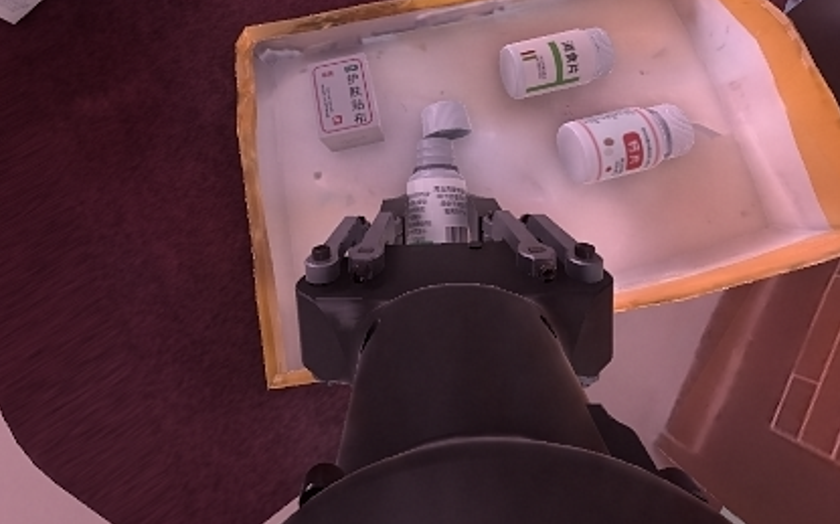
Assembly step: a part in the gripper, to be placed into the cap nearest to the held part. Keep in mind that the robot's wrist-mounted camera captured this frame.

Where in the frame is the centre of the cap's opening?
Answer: (447, 135)
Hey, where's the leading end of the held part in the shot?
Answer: (434, 143)
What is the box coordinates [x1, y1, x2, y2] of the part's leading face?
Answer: [416, 137, 452, 148]
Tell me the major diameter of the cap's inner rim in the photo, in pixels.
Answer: 44 px
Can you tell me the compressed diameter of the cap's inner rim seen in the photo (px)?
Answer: 11 px
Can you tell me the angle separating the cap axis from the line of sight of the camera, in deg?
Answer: 76°
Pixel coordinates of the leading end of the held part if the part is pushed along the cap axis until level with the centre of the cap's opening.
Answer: (434, 138)
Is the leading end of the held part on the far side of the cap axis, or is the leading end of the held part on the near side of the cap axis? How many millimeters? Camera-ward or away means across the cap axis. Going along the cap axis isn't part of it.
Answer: Unclear from this view: somewhere between 15.0 mm to the near side and 5.0 mm to the far side. I'd look again from closer, or from another side.
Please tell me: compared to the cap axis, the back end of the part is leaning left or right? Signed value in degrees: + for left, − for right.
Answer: +7
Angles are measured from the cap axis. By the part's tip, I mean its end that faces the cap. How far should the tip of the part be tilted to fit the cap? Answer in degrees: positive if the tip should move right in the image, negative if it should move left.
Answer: -7°
